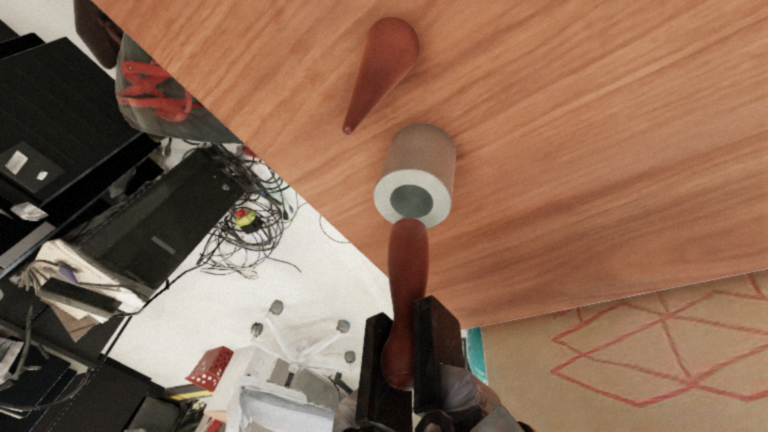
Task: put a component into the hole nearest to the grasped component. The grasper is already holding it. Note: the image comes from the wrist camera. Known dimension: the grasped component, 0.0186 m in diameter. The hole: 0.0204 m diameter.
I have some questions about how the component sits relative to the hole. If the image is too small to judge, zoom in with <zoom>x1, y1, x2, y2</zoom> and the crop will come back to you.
<zoom>250, 100, 510, 360</zoom>
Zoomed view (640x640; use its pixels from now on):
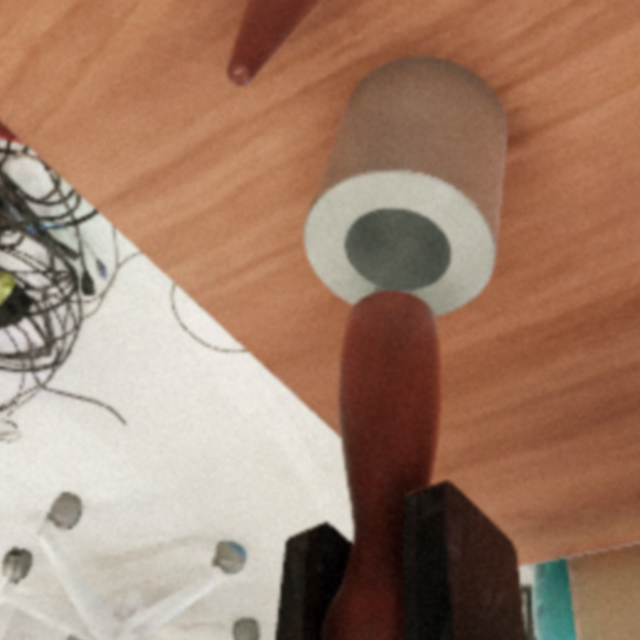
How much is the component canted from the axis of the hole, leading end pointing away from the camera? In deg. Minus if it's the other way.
+3
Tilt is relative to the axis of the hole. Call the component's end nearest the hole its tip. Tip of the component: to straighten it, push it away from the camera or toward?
Toward
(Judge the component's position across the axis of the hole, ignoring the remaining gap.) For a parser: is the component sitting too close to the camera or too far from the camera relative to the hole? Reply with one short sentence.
It is too far from the camera.
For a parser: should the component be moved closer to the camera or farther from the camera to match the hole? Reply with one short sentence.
It should be moved closer to the camera.
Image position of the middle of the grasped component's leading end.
(391, 323)
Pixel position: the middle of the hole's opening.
(397, 251)
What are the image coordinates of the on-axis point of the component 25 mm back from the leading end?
(390, 424)
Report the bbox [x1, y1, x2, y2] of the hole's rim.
[344, 208, 451, 290]
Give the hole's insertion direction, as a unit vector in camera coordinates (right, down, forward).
[0.20, -0.67, 0.71]
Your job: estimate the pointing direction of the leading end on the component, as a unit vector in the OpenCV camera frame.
[0.06, -0.66, 0.75]
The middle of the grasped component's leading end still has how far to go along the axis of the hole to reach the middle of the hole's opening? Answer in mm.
8 mm
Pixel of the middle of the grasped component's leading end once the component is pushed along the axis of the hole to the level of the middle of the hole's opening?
(397, 295)
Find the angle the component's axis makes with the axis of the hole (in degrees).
8
